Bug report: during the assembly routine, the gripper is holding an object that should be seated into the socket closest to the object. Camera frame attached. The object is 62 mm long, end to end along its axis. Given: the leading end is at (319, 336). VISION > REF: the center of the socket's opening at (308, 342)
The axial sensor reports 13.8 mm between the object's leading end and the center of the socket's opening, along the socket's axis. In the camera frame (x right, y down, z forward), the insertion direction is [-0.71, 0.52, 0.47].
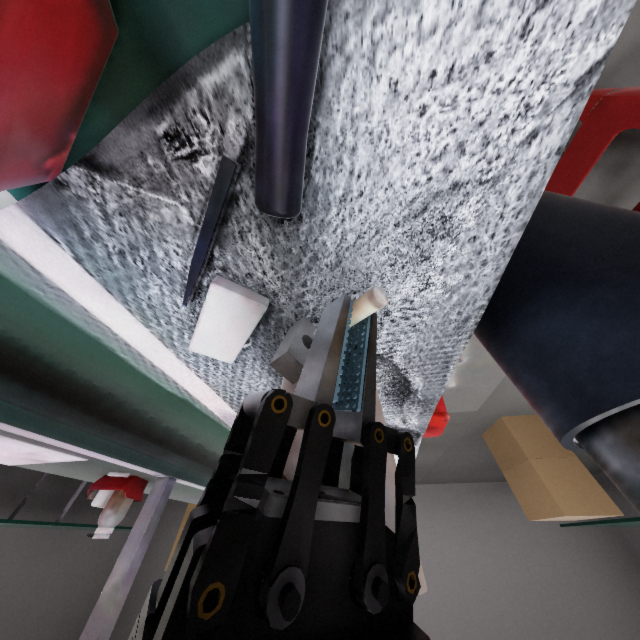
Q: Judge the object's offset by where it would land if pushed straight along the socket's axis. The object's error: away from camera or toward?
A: Toward the camera.
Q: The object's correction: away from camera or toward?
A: Away from the camera.
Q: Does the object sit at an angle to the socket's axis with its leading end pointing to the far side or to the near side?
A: Far side
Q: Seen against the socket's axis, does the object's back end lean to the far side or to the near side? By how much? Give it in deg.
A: 16° to the near side
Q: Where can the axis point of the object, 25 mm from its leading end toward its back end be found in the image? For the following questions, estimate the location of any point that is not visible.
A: (340, 322)
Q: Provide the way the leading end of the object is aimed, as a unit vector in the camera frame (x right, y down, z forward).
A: [-0.56, 0.44, 0.70]
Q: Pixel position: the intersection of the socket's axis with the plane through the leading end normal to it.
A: (320, 334)
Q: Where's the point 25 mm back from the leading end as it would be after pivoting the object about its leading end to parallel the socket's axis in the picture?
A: (344, 319)
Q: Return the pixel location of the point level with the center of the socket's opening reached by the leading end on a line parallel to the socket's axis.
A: (307, 345)
